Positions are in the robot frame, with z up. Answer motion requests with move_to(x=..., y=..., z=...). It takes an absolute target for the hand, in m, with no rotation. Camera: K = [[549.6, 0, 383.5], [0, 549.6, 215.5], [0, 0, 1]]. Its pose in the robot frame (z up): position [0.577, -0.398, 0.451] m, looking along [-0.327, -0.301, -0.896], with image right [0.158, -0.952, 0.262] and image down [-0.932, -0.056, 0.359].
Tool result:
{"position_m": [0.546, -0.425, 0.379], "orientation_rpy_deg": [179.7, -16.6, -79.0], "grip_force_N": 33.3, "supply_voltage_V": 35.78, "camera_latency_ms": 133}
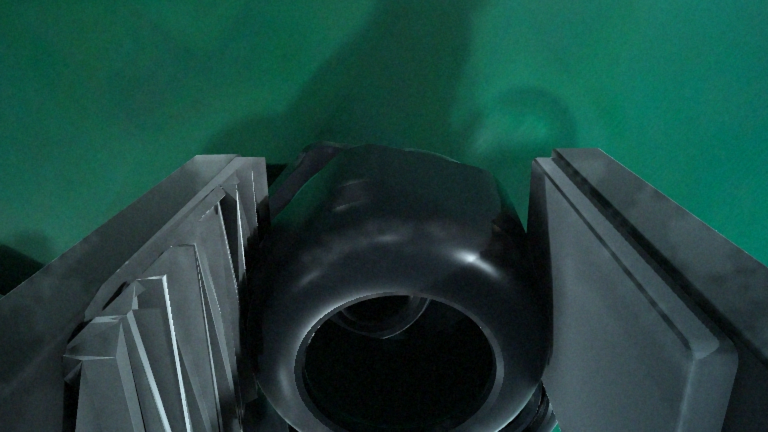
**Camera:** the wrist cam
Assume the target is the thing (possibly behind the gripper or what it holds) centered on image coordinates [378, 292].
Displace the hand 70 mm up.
move_to(x=0.546, y=-0.425, z=0.449)

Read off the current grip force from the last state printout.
33.3 N
